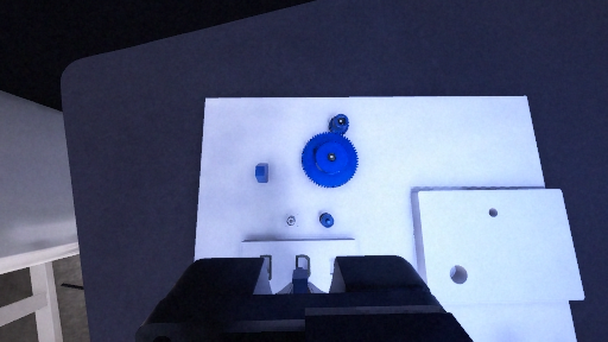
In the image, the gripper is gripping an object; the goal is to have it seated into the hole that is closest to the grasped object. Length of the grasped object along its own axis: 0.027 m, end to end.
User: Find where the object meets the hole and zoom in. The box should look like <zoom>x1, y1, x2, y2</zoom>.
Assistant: <zoom>250, 200, 370, 320</zoom>
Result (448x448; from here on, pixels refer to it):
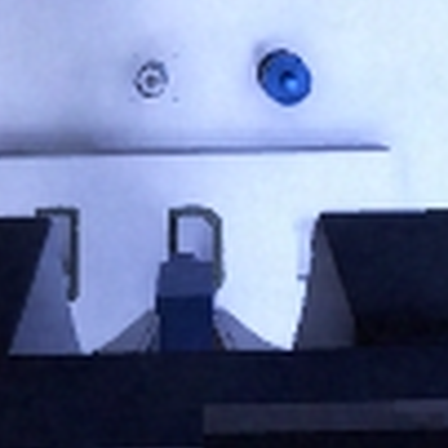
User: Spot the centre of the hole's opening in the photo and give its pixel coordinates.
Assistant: [196, 252]
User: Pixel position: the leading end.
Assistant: [185, 289]
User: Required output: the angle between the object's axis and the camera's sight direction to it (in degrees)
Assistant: 23
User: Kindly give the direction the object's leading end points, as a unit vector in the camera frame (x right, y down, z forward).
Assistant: [-0.02, 0.13, 0.99]
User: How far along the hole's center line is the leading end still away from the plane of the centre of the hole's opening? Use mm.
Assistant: Can't tell exactly at this size: probably 1 to 21 mm. A closer look would settle it.
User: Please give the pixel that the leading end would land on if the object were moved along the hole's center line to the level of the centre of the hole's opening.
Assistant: [186, 259]
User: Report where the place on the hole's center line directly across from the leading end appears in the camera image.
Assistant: [196, 282]
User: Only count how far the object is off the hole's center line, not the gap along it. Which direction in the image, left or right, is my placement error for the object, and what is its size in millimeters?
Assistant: Left, 3 mm
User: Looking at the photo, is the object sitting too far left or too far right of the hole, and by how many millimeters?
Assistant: Too far left, 3 mm
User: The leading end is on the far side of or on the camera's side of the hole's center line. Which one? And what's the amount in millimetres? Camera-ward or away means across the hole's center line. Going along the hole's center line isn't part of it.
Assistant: 2 mm to the far side
